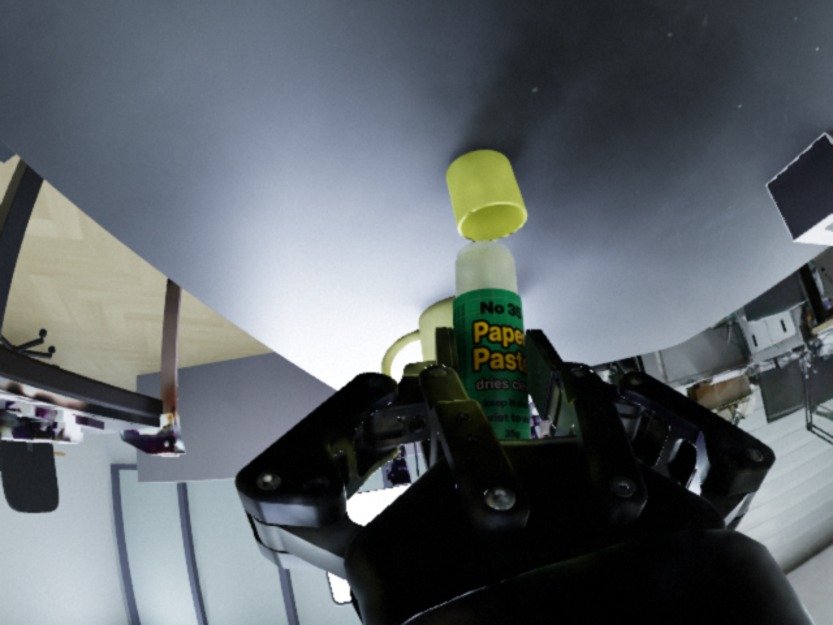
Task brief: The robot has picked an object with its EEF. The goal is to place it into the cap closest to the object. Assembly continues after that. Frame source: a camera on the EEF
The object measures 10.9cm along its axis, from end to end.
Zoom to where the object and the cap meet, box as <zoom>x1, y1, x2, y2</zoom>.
<zoom>310, 100, 650, 440</zoom>
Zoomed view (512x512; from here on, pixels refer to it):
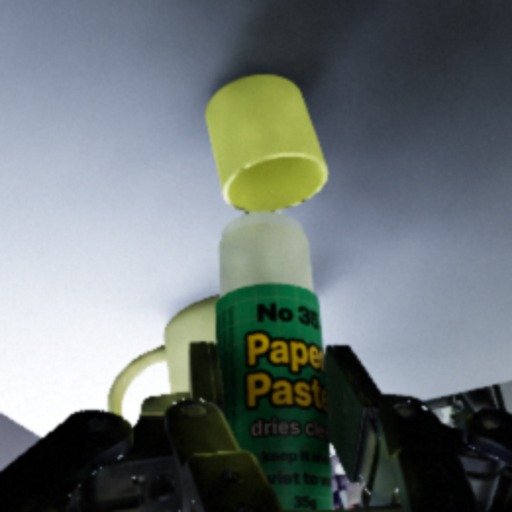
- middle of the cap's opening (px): (276, 185)
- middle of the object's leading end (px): (262, 232)
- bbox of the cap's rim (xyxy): [227, 156, 323, 210]
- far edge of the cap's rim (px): (281, 208)
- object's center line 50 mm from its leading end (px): (271, 392)
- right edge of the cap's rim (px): (323, 173)
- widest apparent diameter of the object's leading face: 81 px
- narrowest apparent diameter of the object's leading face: 42 px
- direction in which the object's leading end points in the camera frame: [0.02, -0.92, 0.40]
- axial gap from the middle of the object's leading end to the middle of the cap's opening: 5 mm
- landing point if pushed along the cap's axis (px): (259, 219)
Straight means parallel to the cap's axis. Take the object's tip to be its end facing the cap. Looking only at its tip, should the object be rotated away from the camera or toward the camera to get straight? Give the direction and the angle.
Toward the camera, 5°
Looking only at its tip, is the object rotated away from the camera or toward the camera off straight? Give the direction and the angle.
Away from the camera, 5°
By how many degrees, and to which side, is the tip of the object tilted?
8° to the right
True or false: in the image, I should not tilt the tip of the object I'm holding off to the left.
False
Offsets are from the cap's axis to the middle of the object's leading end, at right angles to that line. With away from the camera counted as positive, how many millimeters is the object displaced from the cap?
17 mm
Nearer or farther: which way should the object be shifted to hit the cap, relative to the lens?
Nearer
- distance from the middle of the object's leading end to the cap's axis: 19 mm
